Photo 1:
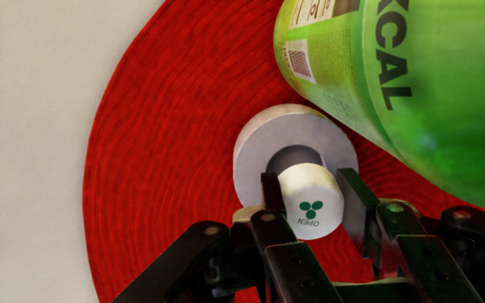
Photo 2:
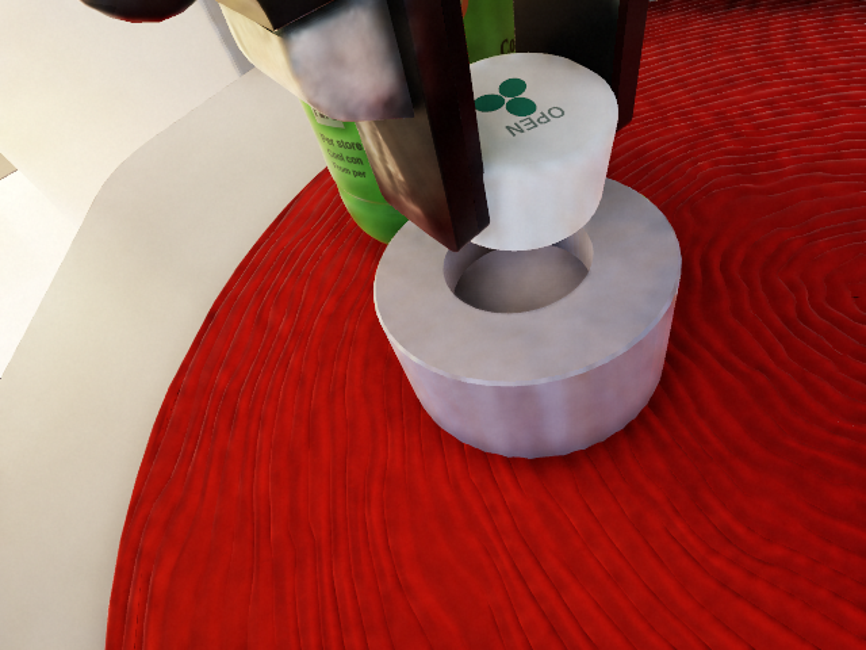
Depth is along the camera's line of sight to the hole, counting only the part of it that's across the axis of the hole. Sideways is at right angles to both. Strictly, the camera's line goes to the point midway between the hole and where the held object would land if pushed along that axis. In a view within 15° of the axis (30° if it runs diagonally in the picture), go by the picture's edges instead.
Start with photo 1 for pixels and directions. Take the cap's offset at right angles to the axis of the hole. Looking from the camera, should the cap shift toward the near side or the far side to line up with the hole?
Near side
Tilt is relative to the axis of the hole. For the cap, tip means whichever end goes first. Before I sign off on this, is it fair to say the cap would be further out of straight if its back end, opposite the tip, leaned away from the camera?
Yes
